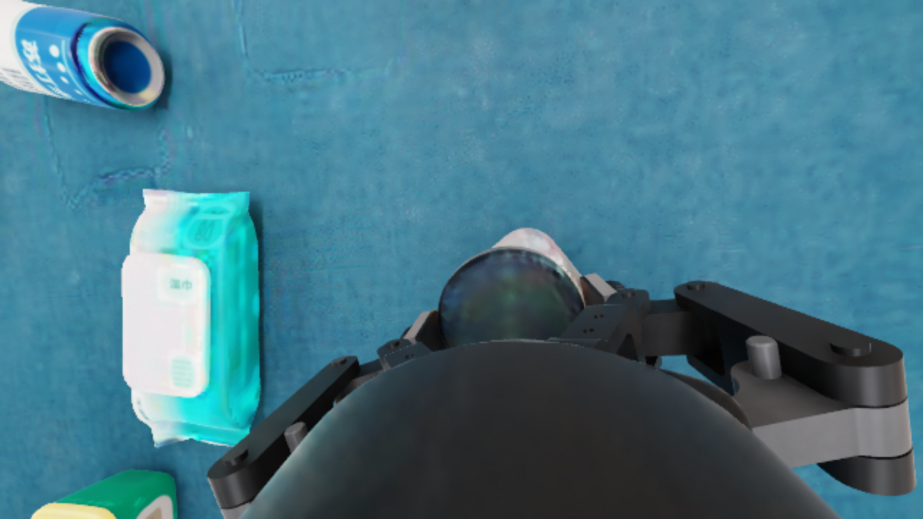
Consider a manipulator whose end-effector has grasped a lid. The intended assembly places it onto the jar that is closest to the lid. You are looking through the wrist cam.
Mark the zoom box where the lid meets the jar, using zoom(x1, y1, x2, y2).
zoom(390, 180, 650, 440)
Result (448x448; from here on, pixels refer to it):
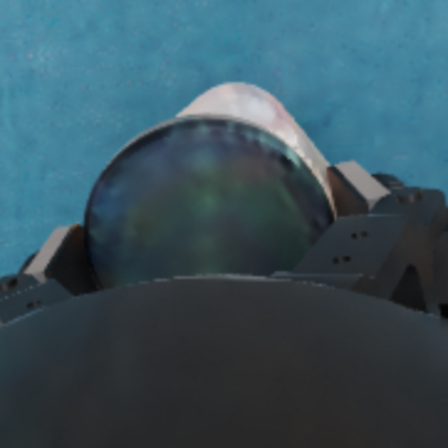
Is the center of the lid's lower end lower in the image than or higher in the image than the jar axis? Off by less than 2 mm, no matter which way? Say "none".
none
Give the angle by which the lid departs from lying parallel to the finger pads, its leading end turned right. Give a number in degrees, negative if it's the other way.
0
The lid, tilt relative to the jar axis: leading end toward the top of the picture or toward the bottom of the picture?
Up
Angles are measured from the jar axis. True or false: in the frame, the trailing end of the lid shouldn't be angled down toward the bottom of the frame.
True
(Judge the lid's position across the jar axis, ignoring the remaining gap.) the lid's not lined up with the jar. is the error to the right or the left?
to the left
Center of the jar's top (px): (229, 217)
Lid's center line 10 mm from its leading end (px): (208, 245)
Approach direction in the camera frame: [0.13, -0.05, 0.99]
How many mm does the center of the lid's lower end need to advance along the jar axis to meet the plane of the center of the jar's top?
Unclear when looking along the axis: probably 7 to 28 mm. A side view would help.
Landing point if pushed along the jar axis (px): (208, 219)
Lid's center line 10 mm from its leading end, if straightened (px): (208, 239)
